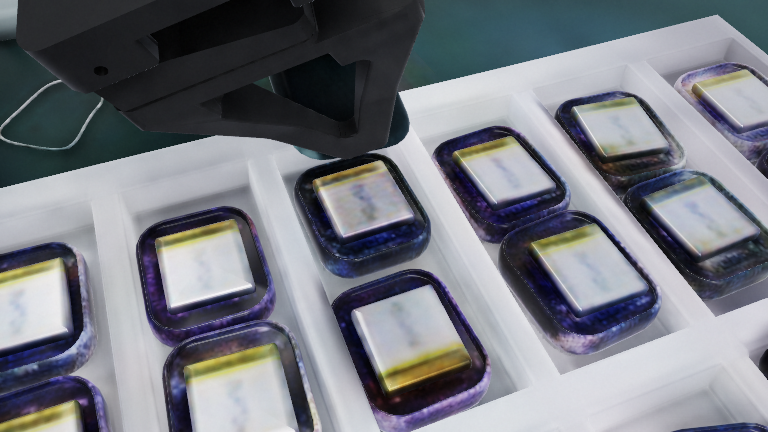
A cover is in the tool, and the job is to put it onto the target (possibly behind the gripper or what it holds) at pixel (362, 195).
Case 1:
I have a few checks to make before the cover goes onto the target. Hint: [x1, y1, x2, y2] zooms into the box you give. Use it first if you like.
[200, 0, 510, 310]
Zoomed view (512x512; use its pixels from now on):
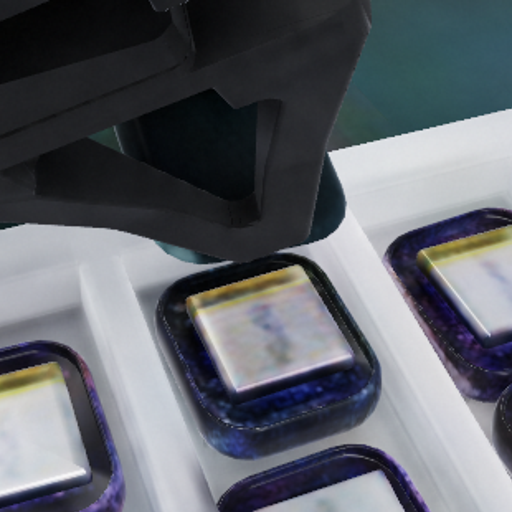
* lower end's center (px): (227,158)
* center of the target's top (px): (268,322)
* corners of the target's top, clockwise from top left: (183,294), (301,260), (357,353), (232,392)
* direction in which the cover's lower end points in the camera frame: [-0.12, 0.50, 0.86]
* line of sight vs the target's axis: 44°
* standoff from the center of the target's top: 32.2 mm
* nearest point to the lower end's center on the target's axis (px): (265,202)
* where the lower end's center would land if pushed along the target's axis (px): (234,278)

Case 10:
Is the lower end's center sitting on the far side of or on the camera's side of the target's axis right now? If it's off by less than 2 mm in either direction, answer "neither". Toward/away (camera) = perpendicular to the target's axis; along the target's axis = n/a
far side

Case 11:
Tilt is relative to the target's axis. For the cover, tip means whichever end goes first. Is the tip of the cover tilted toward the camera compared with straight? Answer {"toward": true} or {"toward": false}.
{"toward": false}

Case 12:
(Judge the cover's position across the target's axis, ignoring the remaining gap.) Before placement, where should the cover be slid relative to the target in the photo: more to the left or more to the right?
It should be slid more to the right.

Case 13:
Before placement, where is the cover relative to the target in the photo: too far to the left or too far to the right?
It's too far to the left.

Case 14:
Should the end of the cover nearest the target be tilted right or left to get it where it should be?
right

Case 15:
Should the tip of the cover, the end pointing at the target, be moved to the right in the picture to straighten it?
Yes

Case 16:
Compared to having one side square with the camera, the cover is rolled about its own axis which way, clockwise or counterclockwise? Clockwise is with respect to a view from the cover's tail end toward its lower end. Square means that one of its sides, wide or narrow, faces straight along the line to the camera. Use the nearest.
counterclockwise

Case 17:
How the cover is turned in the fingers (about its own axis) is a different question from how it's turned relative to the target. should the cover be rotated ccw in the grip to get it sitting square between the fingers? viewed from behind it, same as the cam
no

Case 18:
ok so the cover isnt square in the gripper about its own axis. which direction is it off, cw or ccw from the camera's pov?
ccw

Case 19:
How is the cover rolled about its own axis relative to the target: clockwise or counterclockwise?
clockwise

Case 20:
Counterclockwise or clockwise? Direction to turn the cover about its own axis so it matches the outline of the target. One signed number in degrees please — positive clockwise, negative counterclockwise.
-3
